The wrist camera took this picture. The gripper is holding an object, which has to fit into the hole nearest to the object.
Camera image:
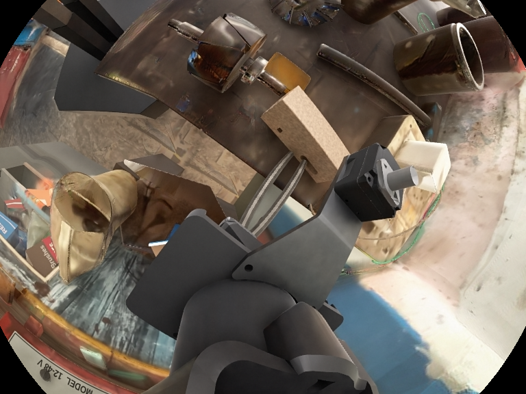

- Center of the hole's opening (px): (309, 165)
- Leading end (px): (298, 157)
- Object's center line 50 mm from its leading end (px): (277, 187)
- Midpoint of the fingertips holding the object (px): (233, 247)
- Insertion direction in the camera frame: [0.55, -0.74, 0.39]
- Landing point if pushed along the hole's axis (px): (298, 156)
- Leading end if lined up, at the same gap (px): (308, 166)
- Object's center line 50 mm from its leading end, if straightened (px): (276, 187)
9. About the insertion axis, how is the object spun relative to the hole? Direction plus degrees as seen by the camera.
CCW 27°
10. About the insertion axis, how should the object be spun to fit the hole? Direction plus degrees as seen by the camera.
CW 27°
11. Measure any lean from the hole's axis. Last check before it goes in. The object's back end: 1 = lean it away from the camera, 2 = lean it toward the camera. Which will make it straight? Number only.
1
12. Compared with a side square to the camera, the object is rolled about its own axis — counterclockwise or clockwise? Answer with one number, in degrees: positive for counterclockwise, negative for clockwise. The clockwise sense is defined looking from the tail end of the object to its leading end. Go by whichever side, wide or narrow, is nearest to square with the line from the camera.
3
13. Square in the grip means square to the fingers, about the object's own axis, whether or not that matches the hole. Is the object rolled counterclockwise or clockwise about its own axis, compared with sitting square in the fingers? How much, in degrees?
Counterclockwise, 19 degrees
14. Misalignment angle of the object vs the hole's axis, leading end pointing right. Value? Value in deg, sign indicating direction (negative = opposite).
-1
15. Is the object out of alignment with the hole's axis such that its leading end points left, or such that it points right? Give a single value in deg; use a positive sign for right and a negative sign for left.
-1
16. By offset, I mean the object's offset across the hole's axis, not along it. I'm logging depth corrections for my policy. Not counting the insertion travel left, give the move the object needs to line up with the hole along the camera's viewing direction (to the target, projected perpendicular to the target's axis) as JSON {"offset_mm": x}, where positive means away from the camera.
{"offset_mm": 3}
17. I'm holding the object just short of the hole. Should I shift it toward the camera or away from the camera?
I should shift it away from the camera.
